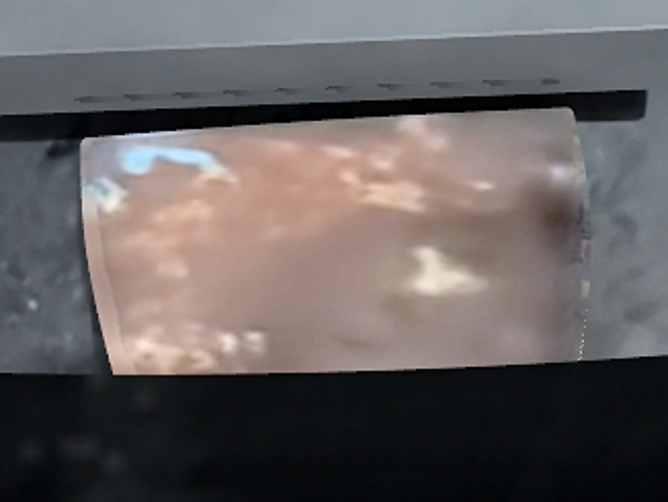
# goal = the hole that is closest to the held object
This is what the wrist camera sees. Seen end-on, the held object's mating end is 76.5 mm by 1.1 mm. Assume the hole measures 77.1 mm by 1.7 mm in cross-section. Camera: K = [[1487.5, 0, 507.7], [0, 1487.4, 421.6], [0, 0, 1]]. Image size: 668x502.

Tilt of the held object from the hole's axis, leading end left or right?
left
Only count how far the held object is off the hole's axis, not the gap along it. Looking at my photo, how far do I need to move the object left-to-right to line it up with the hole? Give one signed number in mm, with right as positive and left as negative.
-2.6 mm
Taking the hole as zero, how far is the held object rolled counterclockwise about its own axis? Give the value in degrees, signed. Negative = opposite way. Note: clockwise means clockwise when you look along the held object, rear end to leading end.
-5
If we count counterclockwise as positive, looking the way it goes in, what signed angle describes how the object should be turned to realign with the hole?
5°
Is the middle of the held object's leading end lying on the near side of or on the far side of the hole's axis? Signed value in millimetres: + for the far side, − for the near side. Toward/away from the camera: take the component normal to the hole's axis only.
-1.1
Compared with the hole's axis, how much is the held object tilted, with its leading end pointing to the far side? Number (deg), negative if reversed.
14
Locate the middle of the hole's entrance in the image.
(315, 90)
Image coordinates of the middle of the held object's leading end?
(331, 121)
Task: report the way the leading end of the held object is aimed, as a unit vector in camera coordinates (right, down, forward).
[-0.11, -0.79, 0.60]
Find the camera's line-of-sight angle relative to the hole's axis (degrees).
54
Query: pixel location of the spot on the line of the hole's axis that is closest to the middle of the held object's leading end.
(314, 124)
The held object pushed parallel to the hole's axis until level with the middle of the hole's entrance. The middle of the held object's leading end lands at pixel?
(332, 87)
